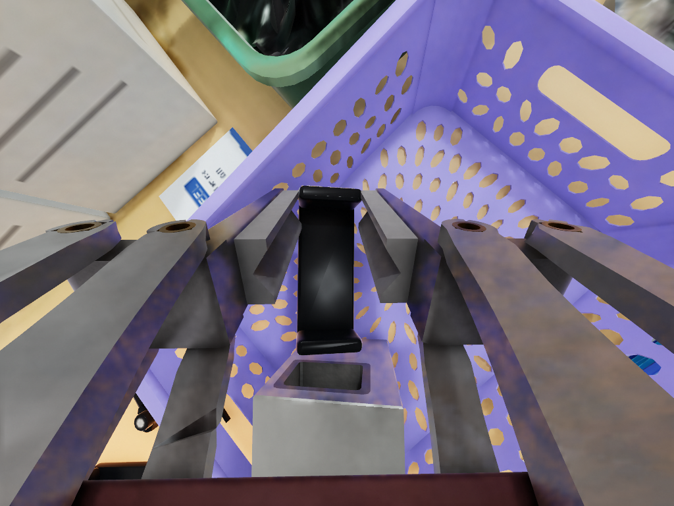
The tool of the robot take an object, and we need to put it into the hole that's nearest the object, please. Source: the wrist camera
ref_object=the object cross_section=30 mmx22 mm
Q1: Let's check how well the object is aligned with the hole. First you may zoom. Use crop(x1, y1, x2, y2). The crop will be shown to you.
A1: crop(180, 120, 460, 400)
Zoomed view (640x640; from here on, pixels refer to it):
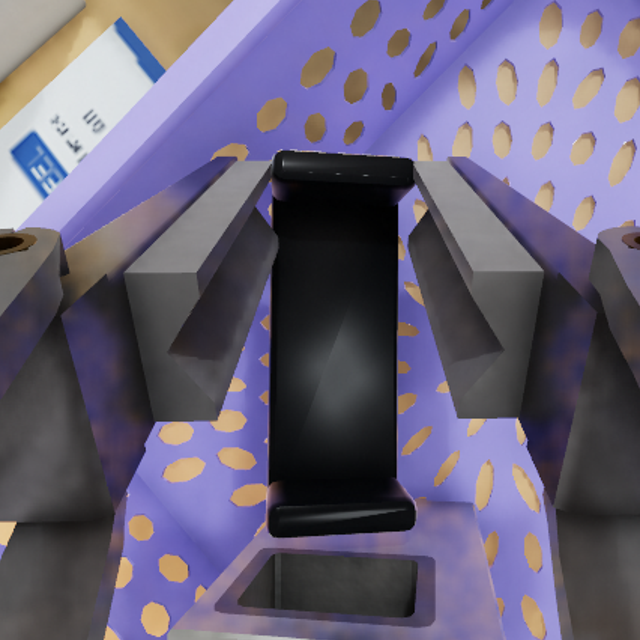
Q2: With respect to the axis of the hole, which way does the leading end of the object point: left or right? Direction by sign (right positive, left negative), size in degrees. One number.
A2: -1
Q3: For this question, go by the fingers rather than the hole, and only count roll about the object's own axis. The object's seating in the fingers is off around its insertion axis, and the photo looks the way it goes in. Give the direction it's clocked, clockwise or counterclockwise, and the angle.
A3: counterclockwise, 8°
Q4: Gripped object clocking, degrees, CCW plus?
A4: +8°
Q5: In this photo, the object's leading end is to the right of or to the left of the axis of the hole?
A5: right
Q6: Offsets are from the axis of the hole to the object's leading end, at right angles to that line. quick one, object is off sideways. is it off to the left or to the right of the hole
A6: to the right
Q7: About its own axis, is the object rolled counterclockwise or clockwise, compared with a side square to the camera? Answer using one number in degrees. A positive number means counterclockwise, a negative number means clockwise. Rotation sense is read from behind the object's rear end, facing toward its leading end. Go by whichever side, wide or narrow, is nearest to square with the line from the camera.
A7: 7
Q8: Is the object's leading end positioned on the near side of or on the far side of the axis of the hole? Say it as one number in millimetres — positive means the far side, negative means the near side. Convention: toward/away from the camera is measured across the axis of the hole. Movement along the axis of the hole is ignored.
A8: 13.4
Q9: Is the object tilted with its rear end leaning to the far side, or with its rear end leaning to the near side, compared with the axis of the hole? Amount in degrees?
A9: 1° to the near side
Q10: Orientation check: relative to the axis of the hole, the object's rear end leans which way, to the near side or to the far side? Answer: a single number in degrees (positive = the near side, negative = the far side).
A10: 1
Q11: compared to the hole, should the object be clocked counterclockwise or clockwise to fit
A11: clockwise
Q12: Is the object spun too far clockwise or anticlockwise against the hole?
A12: anticlockwise
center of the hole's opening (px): (334, 581)
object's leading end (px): (337, 518)
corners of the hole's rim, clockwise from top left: (273, 552), (418, 560), (414, 618), (233, 606)
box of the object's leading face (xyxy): [265, 499, 418, 542]
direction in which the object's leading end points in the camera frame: [-0.01, 1.00, -0.05]
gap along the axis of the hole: 7.0 mm
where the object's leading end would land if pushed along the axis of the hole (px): (337, 552)
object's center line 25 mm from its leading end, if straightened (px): (337, 399)
